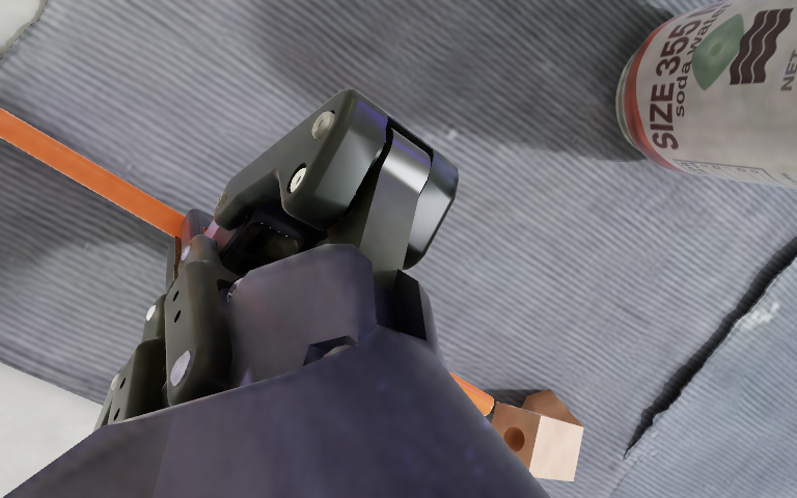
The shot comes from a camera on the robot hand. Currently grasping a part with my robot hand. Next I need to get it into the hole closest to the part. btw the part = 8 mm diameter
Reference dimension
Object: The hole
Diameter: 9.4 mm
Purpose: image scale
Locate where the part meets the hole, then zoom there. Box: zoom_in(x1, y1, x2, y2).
zoom_in(410, 340, 550, 480)
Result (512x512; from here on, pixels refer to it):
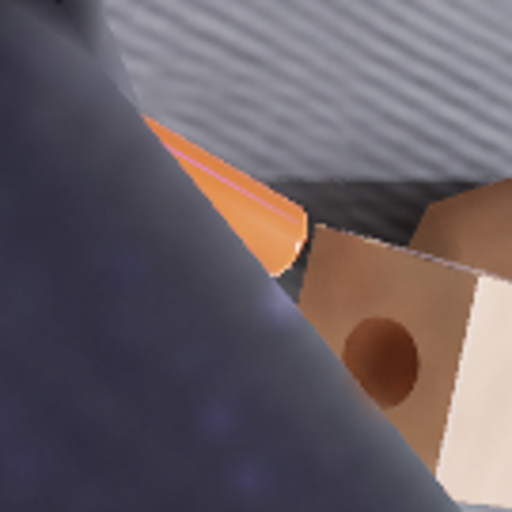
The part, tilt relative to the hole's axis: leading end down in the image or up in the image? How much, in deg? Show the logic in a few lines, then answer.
Leading end at (284, 241)
10 mm back along its center line: (208, 197)
If it were straight, that would be at (230, 227)
The difference has a component of 25.3 px up in the image
At about 9.92 px/mm, that's 25.3 / 9.92 = 2.6 mm
Its rear end leans asin(2.6 / 10) = 15° that way, so its leading end points down in the image
Answer: 15° down
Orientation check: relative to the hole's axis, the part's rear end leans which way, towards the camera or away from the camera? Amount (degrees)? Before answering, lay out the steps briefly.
Leading end at (284, 241)
10 mm back along its center line: (208, 197)
If it were straight, that would be at (230, 227)
The difference has a component of 34.3 px away from the camera
At about 7.94 px/mm, that's 34.3 / 7.94 = 4.3 mm
Its rear end leans asin(4.3 / 10) = 25° that way, so its leading end points towards the camera
Answer: 25° away
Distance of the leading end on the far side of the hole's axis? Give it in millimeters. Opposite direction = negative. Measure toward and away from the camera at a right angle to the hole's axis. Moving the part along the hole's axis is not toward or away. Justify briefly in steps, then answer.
Leading end at (284, 241), hole at (380, 361)
Gap along the axis ≈ 15.1 mm
Pushed straight in, it lands at (358, 261)
Its miss has a component of 36.2 px away from the camera
Scale that way ≈ 8.09 px/mm
Offset = 36.2 / 8.09 = 4.5 mm
Answer: 4.5
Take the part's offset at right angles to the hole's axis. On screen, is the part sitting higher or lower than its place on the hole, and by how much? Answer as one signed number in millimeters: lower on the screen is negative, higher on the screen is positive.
+9.8 mm
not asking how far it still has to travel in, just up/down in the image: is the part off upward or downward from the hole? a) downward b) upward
b
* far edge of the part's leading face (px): (264, 242)
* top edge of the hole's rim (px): (386, 317)
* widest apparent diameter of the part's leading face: 76 px
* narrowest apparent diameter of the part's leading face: 37 px
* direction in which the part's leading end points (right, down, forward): [0.83, 0.52, 0.19]
